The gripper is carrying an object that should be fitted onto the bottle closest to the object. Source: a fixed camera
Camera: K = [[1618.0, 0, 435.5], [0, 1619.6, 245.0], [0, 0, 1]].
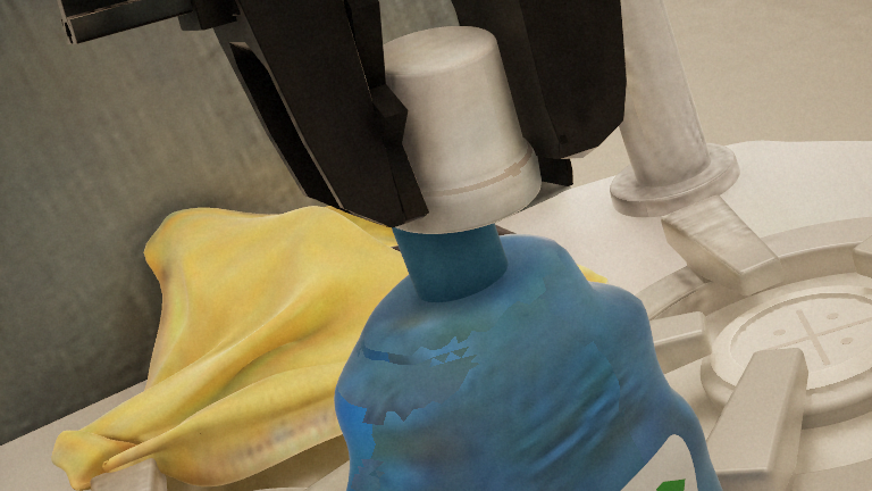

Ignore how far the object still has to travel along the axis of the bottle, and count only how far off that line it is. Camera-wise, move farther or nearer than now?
Farther
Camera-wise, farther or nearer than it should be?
Nearer
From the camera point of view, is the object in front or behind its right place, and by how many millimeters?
In front, 8 mm
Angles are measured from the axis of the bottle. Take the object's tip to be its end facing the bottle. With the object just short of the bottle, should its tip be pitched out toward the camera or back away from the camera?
Out toward the camera
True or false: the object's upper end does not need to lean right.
true
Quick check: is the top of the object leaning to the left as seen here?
No.
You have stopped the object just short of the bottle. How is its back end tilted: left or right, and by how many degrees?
Right, 8°
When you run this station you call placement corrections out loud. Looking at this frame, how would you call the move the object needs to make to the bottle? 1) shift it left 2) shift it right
1
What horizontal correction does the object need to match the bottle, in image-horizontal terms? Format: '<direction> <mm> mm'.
left 4 mm
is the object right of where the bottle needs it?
yes
